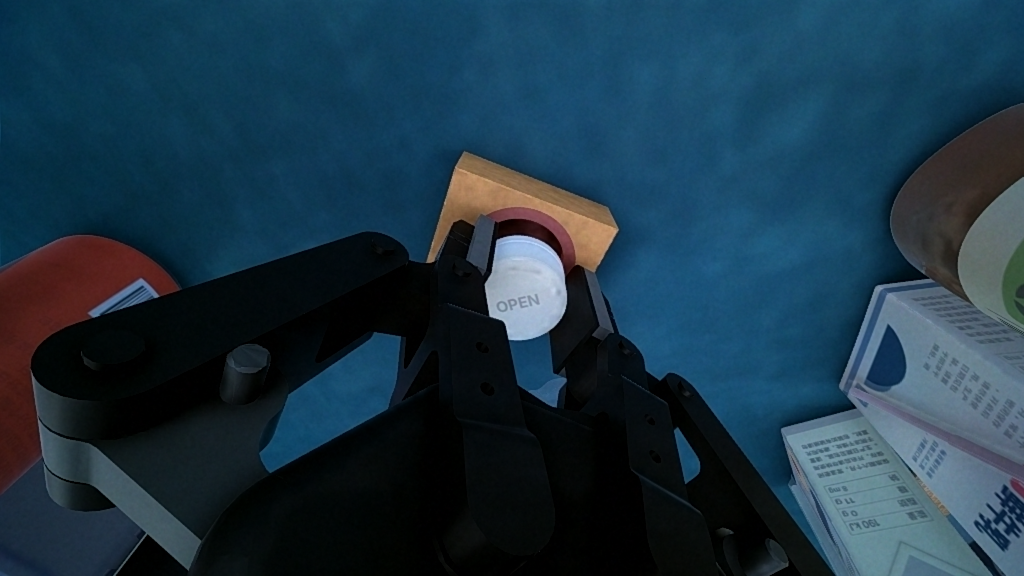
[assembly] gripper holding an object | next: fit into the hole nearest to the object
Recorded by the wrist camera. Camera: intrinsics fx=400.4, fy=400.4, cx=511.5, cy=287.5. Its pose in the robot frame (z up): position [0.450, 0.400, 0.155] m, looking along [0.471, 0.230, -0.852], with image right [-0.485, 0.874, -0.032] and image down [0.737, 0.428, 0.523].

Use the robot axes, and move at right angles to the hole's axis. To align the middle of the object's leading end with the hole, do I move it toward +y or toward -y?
-y
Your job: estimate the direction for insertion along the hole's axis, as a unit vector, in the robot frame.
[0.00, 0.00, -1.00]
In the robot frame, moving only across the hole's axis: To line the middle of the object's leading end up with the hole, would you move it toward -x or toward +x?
-x
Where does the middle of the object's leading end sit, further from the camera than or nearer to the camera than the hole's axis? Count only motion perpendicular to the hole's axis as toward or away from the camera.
further
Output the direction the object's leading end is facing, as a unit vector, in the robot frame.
[0.01, -0.01, -1.00]
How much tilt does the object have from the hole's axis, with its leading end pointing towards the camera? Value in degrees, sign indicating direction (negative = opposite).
-1
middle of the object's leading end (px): [517, 277]
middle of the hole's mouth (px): [517, 262]
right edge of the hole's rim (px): [563, 264]
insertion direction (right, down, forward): [0.03, -0.52, 0.85]
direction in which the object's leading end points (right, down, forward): [0.02, -0.52, 0.86]
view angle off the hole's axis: 28 degrees
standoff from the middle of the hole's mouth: 6 mm
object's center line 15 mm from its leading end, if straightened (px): [517, 300]
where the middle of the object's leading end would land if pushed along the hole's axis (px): [518, 269]
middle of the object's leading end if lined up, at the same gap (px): [517, 270]
